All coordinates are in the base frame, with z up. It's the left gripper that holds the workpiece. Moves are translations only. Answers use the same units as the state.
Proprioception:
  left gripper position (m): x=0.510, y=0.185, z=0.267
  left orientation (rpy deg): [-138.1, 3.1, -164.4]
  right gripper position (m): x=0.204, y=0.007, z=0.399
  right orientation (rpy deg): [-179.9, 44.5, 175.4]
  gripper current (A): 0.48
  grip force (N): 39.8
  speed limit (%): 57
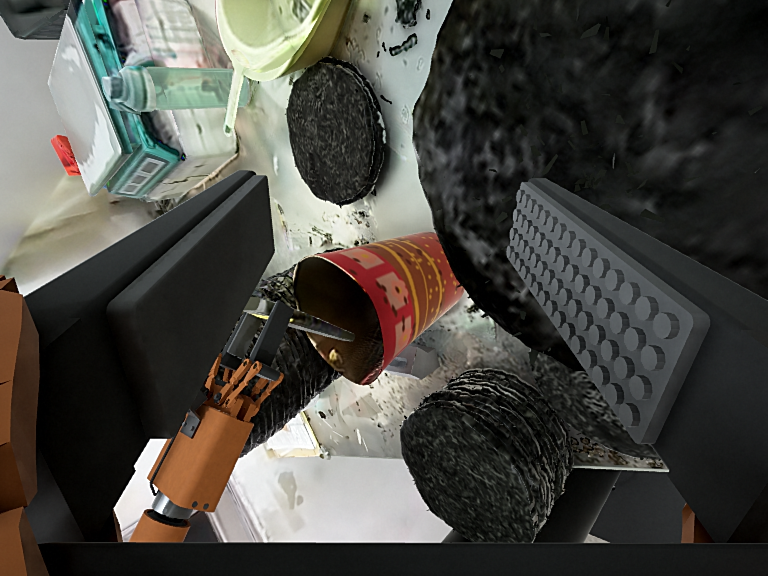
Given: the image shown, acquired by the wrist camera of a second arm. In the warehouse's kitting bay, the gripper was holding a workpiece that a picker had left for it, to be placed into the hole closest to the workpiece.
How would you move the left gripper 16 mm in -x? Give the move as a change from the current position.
x=-0.016, y=0.000, z=0.000
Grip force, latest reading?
39.8 N
